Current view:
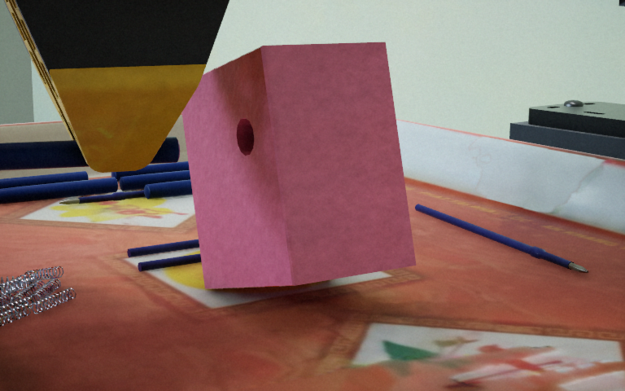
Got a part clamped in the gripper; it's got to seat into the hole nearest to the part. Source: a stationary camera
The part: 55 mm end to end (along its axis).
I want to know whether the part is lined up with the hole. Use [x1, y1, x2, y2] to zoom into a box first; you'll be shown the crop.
[130, 60, 300, 230]
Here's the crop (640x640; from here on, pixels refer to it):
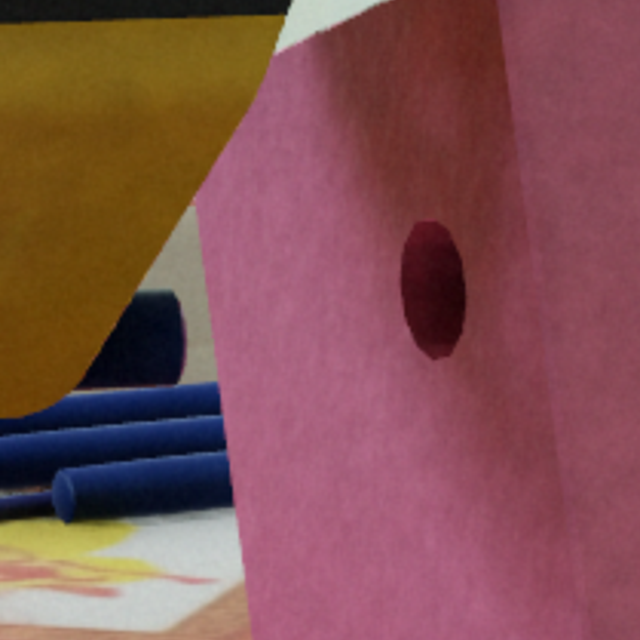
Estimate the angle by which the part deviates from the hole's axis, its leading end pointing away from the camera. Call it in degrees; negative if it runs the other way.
-12
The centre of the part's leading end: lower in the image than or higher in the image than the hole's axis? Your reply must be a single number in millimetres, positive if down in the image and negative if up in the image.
2
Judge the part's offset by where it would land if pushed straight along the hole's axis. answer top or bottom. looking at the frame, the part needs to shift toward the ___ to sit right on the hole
top
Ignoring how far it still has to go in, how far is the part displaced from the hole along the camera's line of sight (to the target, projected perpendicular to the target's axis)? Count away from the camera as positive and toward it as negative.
-2 mm
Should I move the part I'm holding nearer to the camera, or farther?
I should move it farther.
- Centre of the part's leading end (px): [179, 336]
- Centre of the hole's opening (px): [432, 289]
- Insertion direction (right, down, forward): [0.85, -0.10, 0.51]
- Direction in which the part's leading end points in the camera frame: [0.94, -0.06, 0.33]
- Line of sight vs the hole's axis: 63 degrees
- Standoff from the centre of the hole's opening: 21 mm
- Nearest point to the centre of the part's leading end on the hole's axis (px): [164, 310]
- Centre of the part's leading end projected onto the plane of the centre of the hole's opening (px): [449, 314]
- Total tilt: 12 degrees
